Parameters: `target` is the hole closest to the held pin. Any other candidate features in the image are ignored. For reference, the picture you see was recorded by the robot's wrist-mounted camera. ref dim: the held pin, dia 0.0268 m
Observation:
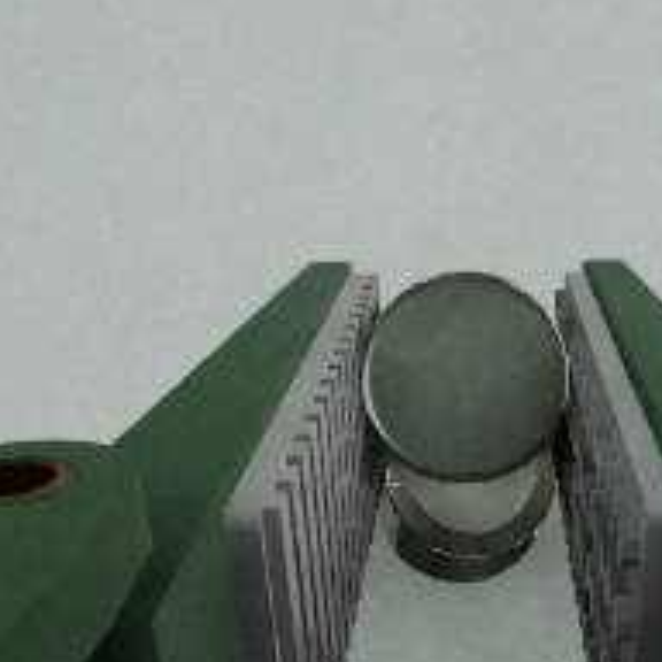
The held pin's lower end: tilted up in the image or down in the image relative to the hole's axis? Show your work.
Lower end at (472, 471)
50 mm back along its center line: (467, 409)
If it were straight, that would be at (464, 345)
The difference has a component of 61.8 px down in the image
At about 9.2 px/mm, that's 61.8 / 9.2 = 6.7 mm
Its rear end leans asin(6.7 / 50) = 8° that way, so its lower end points up in the image
Final answer: up
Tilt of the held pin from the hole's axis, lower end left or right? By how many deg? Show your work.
Lower end at (472, 471)
50 mm back along its center line: (467, 409)
If it were straight, that would be at (464, 345)
The difference has a component of 2.8 px right
At about 9.39 px/mm, that's 2.8 / 9.39 = 0.3 mm
Its rear end leans asin(0.3 / 50) = 0° that way
Final answer: 0 degrees
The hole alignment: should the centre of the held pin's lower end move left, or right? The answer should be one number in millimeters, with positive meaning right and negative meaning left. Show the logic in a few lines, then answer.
Lower end at (472, 471), hole at (460, 499)
Gap along the axis ≈ 18.1 mm
Pushed straight in, it lands at (473, 499)
Its miss has a component of 12.9 px right
Scale that way ≈ 5.8 px/mm
Offset = 12.9 / 5.8 = 2.2 mm
Final answer: -2.2
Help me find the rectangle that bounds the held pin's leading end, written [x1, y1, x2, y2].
[385, 383, 558, 558]
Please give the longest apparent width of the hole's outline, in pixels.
169
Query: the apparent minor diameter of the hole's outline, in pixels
165
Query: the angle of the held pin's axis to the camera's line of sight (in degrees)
7
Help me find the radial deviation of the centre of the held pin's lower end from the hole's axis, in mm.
2.2
